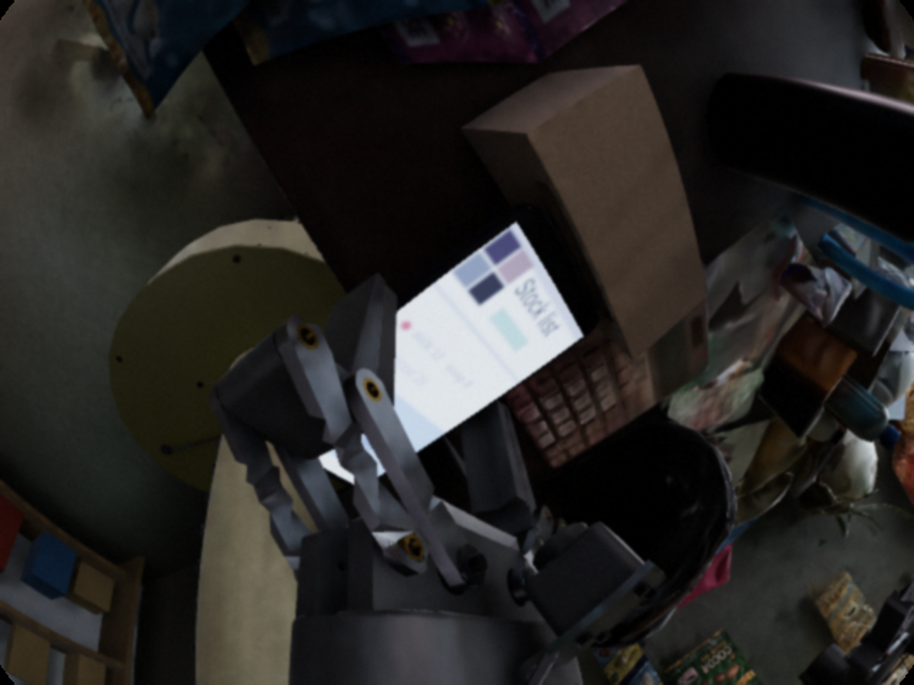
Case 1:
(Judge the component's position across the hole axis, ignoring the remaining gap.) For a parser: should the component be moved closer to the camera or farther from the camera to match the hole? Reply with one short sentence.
It should be moved closer to the camera.

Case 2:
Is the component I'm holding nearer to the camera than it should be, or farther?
It's farther than it should be.

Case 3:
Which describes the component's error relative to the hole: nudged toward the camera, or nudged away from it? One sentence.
It's nudged away from the camera.

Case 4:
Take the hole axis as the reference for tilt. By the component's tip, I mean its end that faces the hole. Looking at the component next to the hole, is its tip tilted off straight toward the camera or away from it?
Its tip is tilted off toward the camera.
